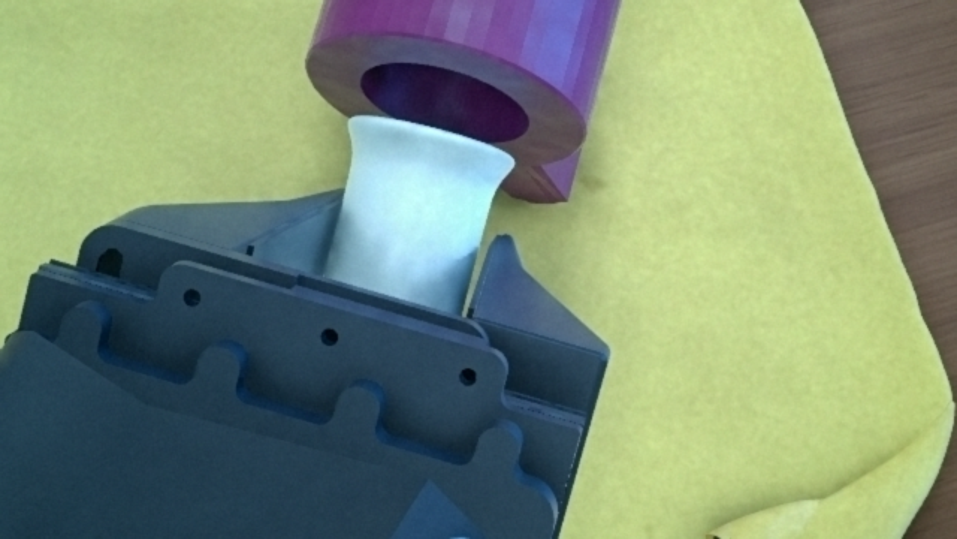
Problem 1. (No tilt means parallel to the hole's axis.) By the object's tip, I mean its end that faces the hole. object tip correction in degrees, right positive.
2
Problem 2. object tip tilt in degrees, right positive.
-2
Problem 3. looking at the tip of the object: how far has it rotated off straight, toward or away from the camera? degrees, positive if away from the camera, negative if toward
-15°
